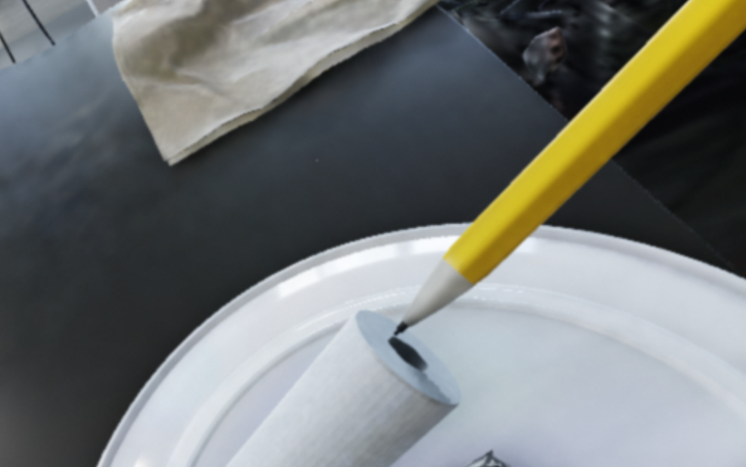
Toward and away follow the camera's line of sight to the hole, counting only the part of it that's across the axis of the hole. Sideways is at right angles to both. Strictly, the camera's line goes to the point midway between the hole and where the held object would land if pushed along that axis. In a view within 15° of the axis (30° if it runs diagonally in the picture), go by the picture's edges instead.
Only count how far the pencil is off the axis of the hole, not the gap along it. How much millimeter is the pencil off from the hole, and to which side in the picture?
4 mm to the left
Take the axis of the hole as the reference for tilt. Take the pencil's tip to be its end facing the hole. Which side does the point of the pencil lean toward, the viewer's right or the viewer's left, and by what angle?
The viewer's left, 2°
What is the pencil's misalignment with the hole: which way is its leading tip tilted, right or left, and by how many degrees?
Left, 2 degrees
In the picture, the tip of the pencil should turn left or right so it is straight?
right
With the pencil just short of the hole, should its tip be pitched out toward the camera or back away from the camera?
Back away from the camera
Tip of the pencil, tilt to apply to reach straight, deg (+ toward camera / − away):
-5°
